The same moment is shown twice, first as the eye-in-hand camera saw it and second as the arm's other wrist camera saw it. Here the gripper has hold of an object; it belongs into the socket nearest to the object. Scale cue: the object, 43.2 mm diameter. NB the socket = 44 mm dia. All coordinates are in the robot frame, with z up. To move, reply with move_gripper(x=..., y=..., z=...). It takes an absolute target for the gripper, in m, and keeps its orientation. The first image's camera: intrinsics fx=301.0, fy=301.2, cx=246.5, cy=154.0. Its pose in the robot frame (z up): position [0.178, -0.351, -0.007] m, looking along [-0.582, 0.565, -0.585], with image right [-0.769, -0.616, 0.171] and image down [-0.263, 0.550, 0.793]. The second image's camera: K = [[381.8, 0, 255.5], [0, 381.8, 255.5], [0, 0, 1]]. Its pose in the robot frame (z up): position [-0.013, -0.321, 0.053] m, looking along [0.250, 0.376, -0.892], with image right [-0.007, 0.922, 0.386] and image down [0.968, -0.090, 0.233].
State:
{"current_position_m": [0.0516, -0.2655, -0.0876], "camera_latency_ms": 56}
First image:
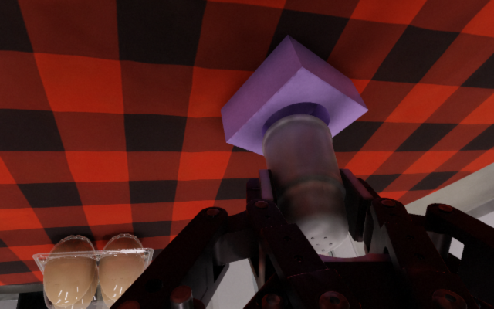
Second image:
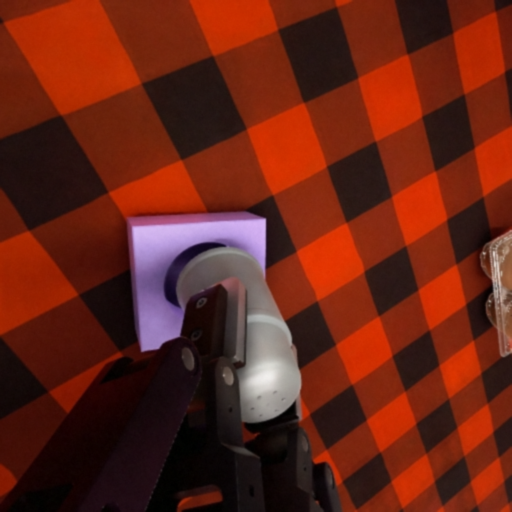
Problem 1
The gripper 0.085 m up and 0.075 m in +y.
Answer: move_gripper(x=0.0516, y=-0.1905, z=-0.0026)
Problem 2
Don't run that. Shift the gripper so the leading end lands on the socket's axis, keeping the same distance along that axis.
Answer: move_gripper(x=0.0535, y=-0.2697, z=-0.0876)
